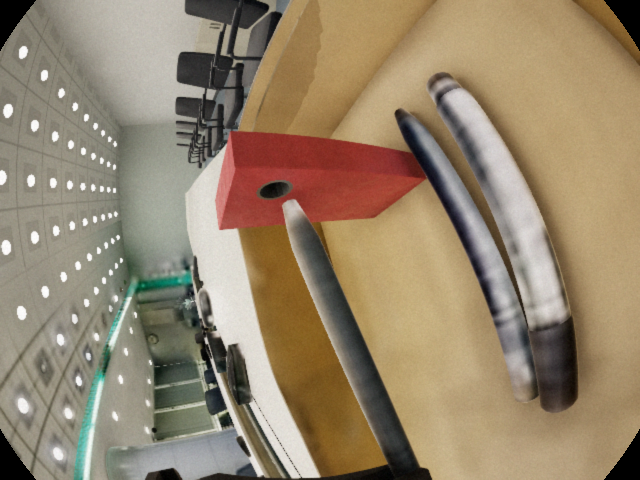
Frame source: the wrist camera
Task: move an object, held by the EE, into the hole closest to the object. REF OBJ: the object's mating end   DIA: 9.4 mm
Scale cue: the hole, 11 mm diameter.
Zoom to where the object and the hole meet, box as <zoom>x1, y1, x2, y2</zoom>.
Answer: <zoom>220, 160, 340, 280</zoom>
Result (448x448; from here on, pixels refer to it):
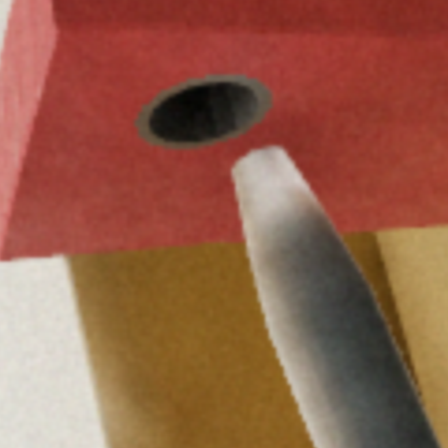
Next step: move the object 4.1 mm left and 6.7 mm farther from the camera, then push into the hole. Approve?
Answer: No. That move goes the wrong way. Swing the object's rear end 7° left, pivoting on its leading end. Shift the object 4.1 mm left and 6.7 mm closer to the camera. Then push it straight in.
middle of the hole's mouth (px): (204, 113)
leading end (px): (258, 162)
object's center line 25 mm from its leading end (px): (351, 384)
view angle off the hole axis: 60°
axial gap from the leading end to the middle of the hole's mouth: 3.3 mm
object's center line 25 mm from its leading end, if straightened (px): (320, 394)
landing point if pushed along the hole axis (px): (251, 134)
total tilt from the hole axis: 7°
